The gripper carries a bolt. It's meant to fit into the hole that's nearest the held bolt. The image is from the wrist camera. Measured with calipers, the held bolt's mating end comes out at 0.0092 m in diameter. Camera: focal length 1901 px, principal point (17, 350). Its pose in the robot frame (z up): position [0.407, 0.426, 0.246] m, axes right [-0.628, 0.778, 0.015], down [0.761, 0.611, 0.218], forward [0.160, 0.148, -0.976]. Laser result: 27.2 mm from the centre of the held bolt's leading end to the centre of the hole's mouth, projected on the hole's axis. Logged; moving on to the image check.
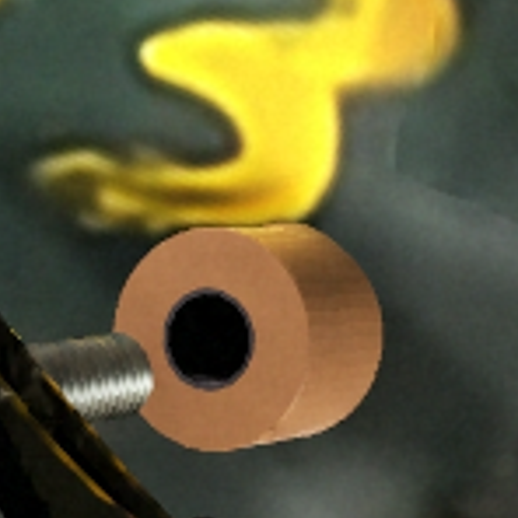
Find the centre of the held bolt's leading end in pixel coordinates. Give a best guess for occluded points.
(121, 374)
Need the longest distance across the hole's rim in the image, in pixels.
92
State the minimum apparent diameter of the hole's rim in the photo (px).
80
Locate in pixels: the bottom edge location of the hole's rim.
(212, 385)
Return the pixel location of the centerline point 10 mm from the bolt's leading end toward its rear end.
(66, 384)
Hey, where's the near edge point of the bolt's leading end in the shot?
(156, 371)
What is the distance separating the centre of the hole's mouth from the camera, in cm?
23.2 cm
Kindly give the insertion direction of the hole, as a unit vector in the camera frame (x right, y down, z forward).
[0.55, -0.04, 0.83]
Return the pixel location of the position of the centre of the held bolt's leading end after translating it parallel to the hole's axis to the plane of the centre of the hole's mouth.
(235, 362)
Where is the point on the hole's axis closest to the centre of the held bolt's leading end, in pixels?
(92, 348)
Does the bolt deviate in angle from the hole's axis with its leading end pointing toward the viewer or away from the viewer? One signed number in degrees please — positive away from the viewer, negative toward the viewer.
-5
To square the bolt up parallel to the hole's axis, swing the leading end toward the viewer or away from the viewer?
Away
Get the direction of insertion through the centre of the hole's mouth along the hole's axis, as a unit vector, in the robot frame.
[-0.24, 0.53, -0.81]
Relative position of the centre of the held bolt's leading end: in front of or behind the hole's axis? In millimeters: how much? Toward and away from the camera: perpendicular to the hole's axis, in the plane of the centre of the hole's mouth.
3.4 mm in front
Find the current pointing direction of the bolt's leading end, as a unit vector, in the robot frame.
[-0.33, 0.54, -0.77]
